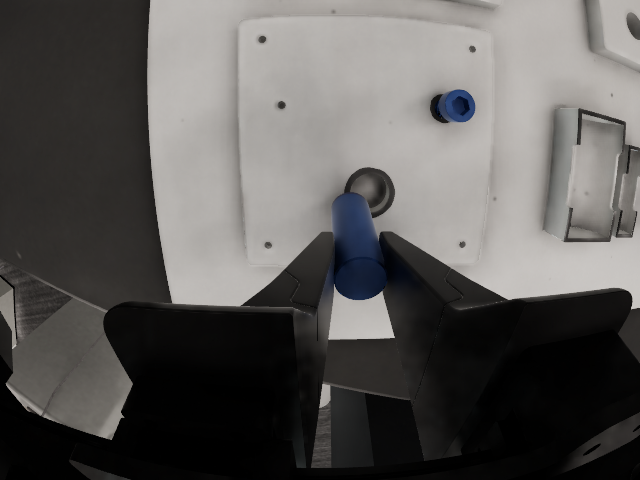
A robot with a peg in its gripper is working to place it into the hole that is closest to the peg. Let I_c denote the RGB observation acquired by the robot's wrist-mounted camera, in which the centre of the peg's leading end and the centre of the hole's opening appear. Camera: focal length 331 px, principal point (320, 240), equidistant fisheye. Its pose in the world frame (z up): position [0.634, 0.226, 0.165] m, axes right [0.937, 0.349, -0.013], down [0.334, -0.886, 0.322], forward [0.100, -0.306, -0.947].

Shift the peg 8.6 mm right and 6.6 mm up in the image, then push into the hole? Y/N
No. Tilt the peg's back end 10.8° up in the image, pivoting on its leading end. Then make that move, and push it straight in.
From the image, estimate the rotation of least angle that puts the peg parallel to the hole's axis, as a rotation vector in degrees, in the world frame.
[-10, -4, 0]
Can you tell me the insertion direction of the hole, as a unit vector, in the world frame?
[0.00, 0.00, -1.00]
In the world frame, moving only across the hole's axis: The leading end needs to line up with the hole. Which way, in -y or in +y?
+y
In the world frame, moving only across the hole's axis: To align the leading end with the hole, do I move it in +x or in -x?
+x
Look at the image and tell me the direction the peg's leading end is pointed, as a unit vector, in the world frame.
[-0.07, 0.18, -0.98]
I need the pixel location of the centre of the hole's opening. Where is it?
(370, 193)
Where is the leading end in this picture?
(349, 209)
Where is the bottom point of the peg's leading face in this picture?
(349, 226)
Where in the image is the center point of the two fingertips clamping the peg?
(351, 246)
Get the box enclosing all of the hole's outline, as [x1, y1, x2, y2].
[350, 173, 389, 212]
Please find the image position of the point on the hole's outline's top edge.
(370, 173)
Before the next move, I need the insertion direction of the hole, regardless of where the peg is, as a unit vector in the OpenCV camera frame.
[0.01, -0.32, 0.95]
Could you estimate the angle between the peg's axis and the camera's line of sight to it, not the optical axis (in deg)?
24.6
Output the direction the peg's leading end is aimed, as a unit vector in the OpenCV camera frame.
[0.01, -0.49, 0.87]
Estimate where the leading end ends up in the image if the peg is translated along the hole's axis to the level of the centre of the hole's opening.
(349, 208)
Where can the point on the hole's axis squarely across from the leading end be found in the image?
(370, 194)
